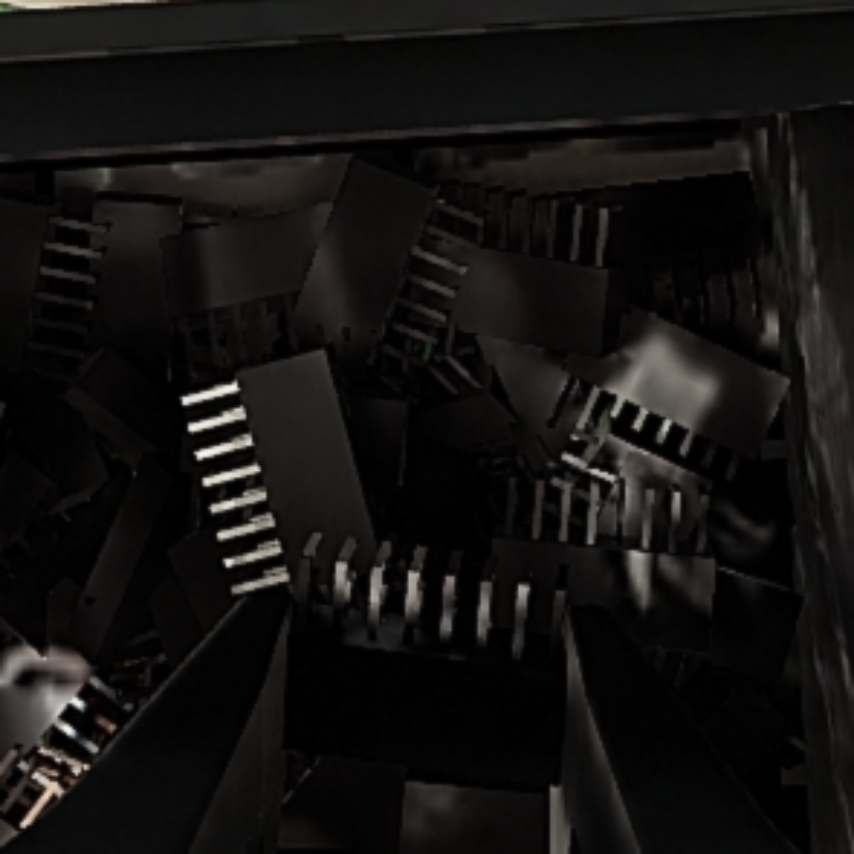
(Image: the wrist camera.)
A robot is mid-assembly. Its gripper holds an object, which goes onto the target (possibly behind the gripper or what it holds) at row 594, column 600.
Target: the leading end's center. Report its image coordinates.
(432, 638)
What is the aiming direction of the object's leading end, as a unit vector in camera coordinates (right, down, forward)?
[0.09, -0.17, 0.98]
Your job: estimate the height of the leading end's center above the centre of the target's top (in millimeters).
29.8 mm
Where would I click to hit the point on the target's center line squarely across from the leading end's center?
(611, 719)
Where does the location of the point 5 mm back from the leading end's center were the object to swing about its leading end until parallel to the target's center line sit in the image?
(426, 662)
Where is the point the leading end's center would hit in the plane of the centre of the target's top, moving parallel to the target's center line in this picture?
(459, 531)
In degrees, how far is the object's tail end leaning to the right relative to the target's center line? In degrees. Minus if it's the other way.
-3.3
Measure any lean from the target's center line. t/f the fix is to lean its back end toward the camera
true
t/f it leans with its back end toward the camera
false
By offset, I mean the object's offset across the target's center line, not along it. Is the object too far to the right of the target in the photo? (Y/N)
N
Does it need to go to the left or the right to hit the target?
right
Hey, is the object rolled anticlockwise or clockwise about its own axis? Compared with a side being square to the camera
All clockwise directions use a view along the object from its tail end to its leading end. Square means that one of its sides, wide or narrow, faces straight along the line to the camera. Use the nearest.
anticlockwise
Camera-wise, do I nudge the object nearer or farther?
farther
